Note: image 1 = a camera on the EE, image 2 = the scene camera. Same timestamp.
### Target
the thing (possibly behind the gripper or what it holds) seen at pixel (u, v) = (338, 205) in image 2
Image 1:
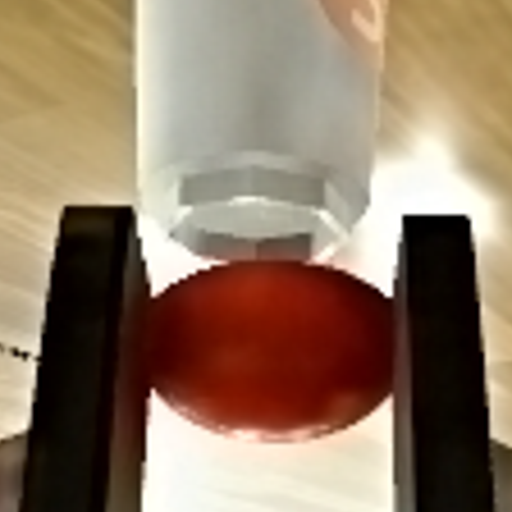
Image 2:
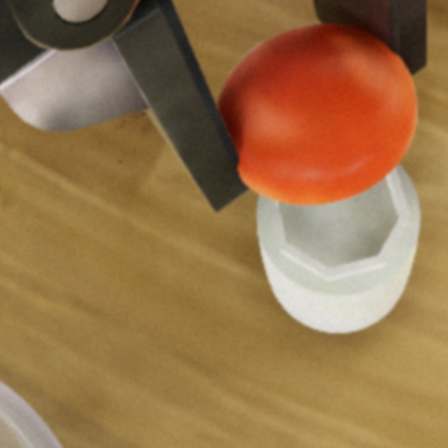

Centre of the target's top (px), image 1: x=254, y=236
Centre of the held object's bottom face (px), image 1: x=273, y=332
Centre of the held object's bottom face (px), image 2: x=317, y=117
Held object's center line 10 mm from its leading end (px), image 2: x=305, y=72
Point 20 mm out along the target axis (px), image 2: x=339, y=162
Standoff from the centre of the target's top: 15.1 mm
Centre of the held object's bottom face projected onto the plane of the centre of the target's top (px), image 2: x=319, y=156
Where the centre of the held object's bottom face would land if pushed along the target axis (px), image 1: x=275, y=207
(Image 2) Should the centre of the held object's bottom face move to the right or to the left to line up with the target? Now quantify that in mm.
Right, 3.0 mm
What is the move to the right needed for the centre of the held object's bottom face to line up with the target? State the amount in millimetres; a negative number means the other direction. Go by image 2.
3.0
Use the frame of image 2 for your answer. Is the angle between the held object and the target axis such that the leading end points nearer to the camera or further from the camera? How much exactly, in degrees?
Nearer, 11.9°
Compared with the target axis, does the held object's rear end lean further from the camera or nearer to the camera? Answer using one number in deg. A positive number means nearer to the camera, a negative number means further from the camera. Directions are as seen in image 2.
-11.9
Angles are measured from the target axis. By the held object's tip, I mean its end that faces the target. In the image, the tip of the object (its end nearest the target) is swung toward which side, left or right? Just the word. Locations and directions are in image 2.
right
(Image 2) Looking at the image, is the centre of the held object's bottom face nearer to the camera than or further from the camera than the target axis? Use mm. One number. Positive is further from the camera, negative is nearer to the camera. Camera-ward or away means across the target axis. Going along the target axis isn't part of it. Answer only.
8.8
